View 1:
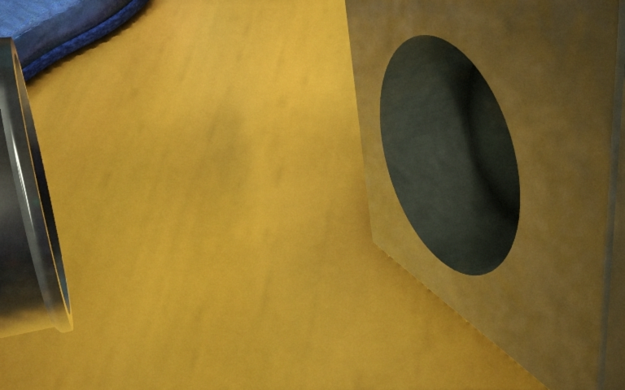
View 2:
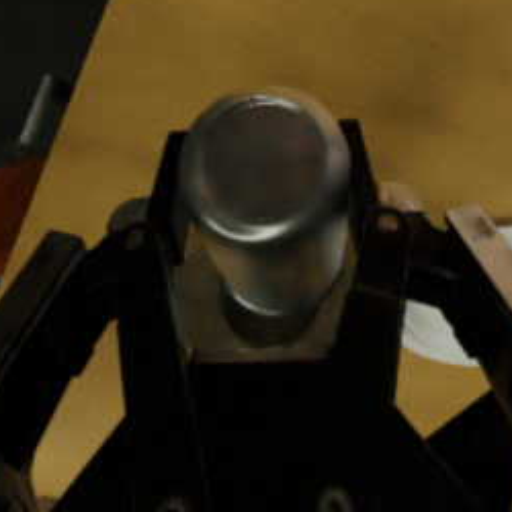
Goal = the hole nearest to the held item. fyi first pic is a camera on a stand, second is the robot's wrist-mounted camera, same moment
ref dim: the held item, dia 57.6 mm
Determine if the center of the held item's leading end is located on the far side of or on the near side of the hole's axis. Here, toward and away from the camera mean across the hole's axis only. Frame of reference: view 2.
near side
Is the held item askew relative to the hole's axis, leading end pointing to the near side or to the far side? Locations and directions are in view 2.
far side
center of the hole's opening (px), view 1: (437, 158)
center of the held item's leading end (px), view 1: (44, 186)
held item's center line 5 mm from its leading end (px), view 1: (16, 191)
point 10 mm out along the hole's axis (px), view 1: (402, 169)
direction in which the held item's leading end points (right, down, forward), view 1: [0.91, -0.19, 0.37]
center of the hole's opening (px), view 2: (270, 286)
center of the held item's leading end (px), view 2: (279, 240)
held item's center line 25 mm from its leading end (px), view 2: (275, 220)
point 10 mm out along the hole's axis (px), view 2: (268, 280)
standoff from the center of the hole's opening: 86.7 mm
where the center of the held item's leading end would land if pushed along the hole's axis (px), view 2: (292, 306)
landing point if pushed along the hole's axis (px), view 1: (422, 92)
